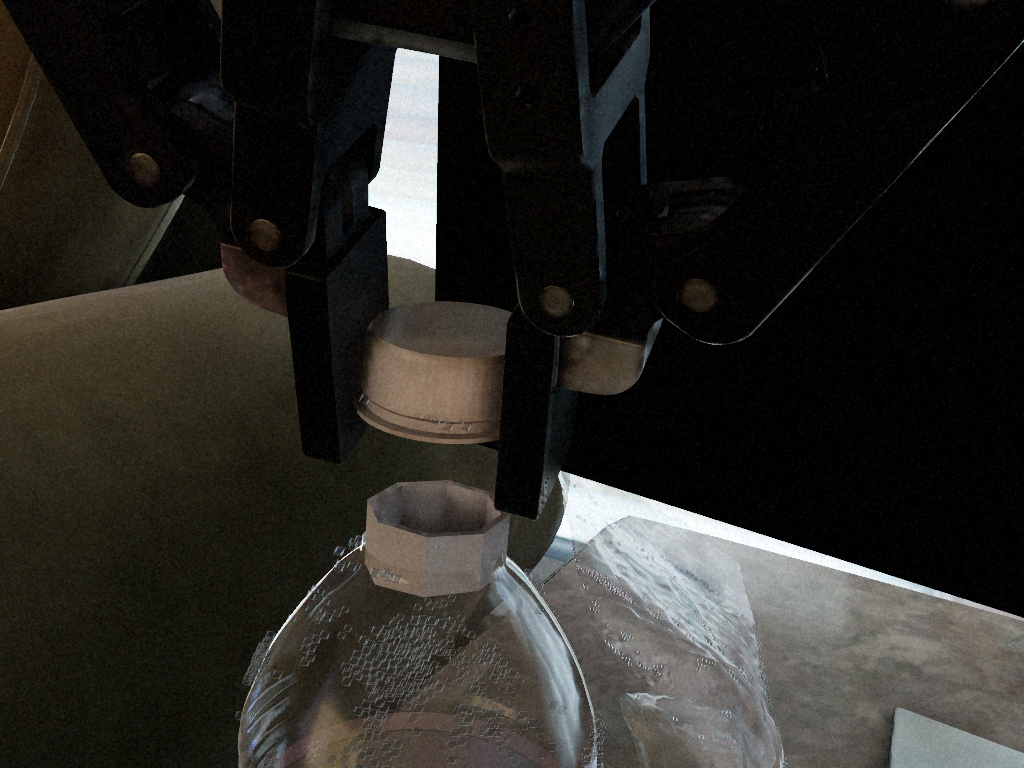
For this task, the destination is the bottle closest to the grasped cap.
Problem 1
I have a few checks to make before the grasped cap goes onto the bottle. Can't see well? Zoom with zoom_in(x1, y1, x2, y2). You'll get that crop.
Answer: zoom_in(170, 180, 580, 590)
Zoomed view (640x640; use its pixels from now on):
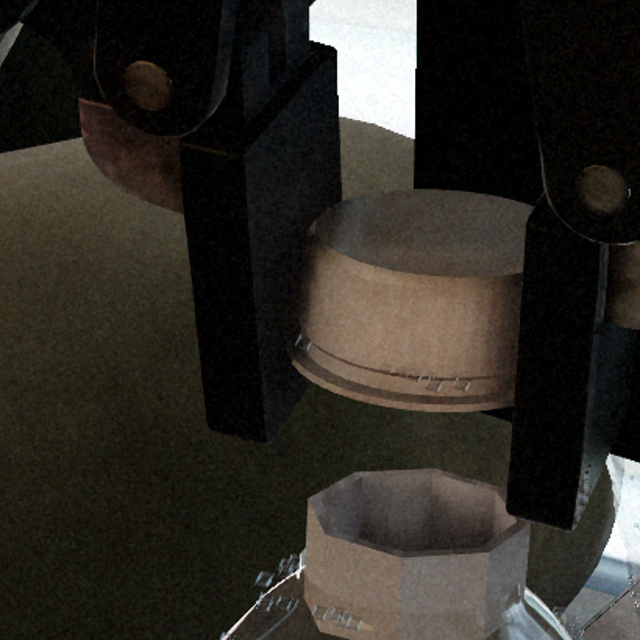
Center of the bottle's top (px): [419, 510]
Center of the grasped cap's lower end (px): [432, 354]
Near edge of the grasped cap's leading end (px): [428, 416]
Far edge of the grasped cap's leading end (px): [435, 300]
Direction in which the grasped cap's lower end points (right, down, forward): [-0.08, 0.92, 0.38]
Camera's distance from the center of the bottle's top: 20.5 cm
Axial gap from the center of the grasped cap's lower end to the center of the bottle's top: 20 mm
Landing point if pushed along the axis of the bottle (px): [420, 529]
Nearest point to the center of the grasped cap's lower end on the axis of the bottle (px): [430, 338]
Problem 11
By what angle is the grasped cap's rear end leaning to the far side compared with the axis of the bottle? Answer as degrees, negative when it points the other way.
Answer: -5
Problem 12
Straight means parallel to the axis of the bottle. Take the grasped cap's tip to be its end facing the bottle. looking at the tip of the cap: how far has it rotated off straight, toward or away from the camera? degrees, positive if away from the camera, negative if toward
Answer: +5°
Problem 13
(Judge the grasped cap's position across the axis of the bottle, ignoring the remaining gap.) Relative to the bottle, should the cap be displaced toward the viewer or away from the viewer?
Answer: Away from the viewer
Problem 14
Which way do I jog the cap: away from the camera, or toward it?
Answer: away
